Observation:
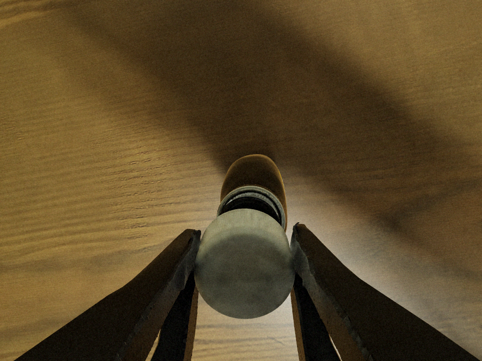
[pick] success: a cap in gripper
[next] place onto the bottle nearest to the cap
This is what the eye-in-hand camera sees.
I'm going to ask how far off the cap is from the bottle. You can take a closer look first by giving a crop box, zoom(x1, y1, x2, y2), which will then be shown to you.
zoom(140, 170, 300, 330)
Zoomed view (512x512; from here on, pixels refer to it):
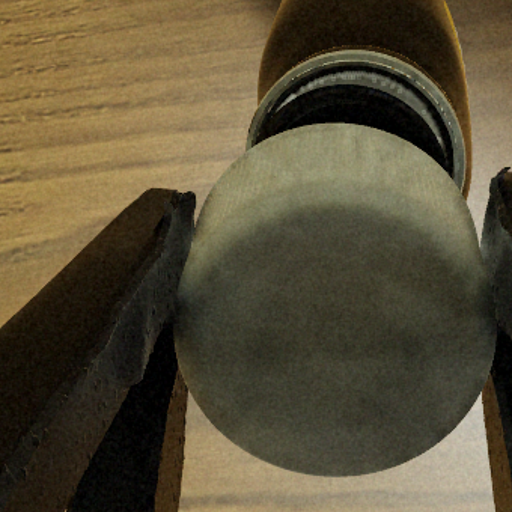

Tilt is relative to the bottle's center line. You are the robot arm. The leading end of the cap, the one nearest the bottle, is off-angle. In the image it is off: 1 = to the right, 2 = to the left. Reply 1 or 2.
2

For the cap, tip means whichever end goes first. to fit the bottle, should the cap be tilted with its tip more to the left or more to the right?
right

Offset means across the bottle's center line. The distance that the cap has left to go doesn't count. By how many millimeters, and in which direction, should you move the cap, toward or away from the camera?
4 mm toward the camera

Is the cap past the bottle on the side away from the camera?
Yes

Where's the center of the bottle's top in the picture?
x=346, y=186

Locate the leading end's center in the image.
x=335, y=258

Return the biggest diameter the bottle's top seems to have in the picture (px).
206 px

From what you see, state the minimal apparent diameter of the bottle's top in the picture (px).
196 px

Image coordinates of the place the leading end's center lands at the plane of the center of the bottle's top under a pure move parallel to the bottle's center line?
x=346, y=216
